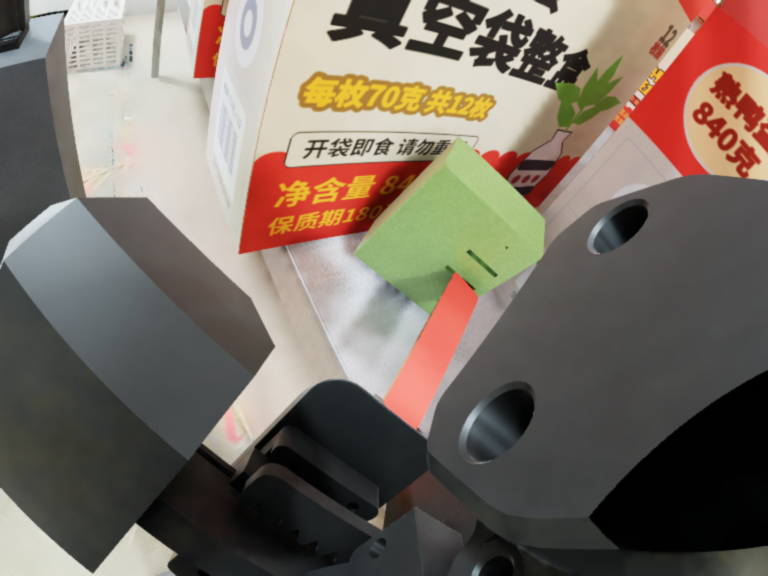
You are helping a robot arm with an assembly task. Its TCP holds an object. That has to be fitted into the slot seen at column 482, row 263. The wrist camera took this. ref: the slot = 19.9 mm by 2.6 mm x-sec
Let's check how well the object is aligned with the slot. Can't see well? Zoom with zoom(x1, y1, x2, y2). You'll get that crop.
zoom(330, 210, 540, 420)
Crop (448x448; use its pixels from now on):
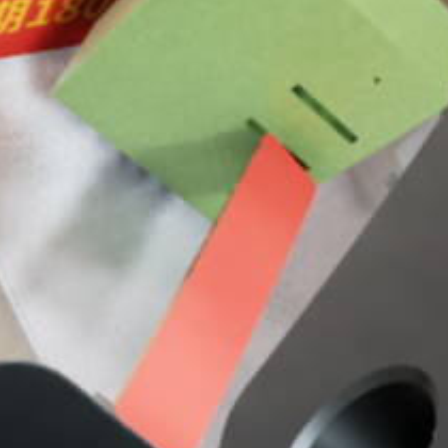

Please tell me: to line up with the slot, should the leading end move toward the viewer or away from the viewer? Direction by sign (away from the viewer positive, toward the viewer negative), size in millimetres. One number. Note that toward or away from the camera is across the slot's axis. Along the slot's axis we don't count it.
-12.8

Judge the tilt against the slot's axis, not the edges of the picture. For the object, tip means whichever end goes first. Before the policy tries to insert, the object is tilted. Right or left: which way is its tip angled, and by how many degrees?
Right, 6 degrees

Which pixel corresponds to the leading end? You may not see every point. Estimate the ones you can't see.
[291, 159]

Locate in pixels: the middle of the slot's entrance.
[325, 114]

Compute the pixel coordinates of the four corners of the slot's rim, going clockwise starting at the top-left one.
[290, 89], [298, 83], [359, 138], [350, 144]

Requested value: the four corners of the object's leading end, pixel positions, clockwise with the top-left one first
[263, 132], [268, 130], [317, 185], [312, 187]

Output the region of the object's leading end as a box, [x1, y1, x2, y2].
[263, 130, 317, 187]

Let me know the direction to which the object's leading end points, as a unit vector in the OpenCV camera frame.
[0.45, -0.63, 0.63]

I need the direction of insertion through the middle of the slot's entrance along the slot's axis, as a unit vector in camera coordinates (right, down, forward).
[0.34, -0.68, 0.65]

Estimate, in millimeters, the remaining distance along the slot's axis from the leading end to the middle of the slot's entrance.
3.9 mm

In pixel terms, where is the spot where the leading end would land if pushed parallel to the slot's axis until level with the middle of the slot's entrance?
[294, 148]

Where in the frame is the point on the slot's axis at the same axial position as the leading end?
[322, 125]

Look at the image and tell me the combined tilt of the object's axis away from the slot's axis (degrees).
6
